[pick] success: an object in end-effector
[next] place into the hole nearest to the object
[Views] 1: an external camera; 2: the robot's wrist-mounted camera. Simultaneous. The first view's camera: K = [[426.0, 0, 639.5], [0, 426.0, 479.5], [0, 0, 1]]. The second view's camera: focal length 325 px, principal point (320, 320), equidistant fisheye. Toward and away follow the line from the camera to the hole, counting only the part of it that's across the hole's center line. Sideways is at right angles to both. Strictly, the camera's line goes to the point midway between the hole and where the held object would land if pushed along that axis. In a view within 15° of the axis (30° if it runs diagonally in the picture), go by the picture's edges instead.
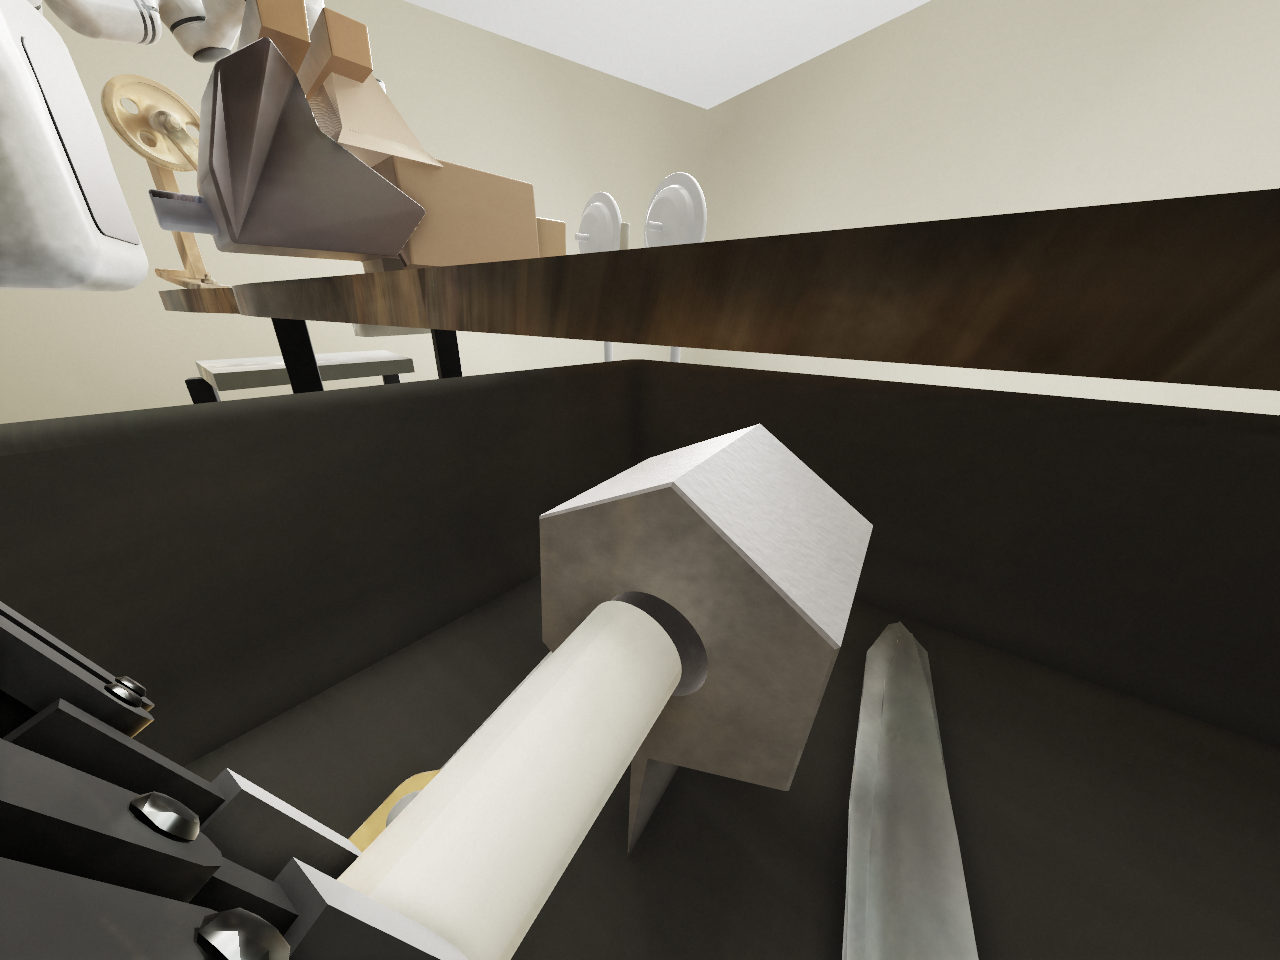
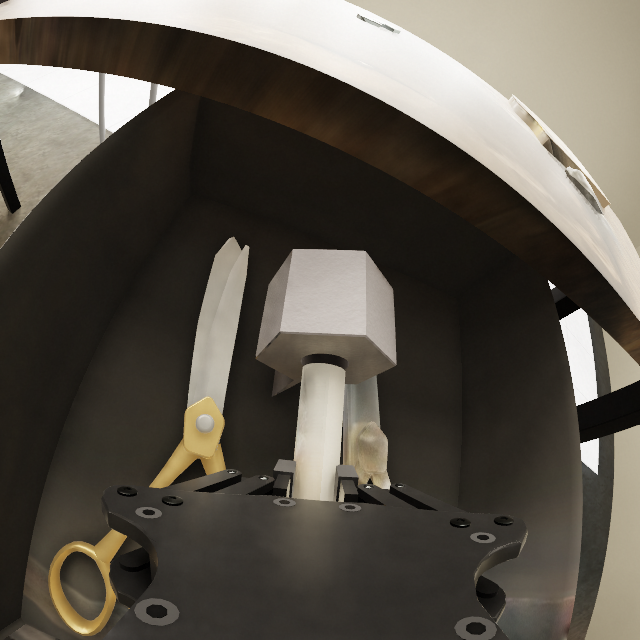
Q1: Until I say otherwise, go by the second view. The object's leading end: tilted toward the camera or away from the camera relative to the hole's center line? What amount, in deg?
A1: toward, 4.0 degrees
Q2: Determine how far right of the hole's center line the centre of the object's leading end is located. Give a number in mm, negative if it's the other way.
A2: 0
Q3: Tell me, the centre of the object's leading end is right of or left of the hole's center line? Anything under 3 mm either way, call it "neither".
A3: neither
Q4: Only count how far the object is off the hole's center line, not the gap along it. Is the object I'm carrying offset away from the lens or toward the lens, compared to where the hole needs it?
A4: It's offset toward the lens.
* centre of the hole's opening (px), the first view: (652, 644)
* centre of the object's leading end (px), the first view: (634, 645)
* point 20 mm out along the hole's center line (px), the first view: (578, 732)
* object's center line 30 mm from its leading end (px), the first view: (496, 822)
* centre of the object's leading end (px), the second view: (324, 369)
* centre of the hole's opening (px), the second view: (324, 363)
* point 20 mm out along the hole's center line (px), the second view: (321, 407)
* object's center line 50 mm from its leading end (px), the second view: (314, 488)
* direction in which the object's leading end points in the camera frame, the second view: [0.08, -0.90, 0.44]
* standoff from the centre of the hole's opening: 4 mm
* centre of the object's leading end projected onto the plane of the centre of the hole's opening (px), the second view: (324, 361)
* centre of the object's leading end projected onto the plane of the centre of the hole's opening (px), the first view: (647, 631)
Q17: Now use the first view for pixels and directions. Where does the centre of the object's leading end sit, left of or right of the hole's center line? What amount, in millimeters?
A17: left, 2 mm
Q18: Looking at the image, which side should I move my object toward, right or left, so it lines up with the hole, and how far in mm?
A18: Right, 2 mm
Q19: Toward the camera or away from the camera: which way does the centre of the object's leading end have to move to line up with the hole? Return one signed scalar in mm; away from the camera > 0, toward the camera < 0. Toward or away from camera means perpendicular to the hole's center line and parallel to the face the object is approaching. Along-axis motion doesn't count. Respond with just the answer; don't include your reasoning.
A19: 1
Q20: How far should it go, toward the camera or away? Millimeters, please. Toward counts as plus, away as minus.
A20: -1 mm
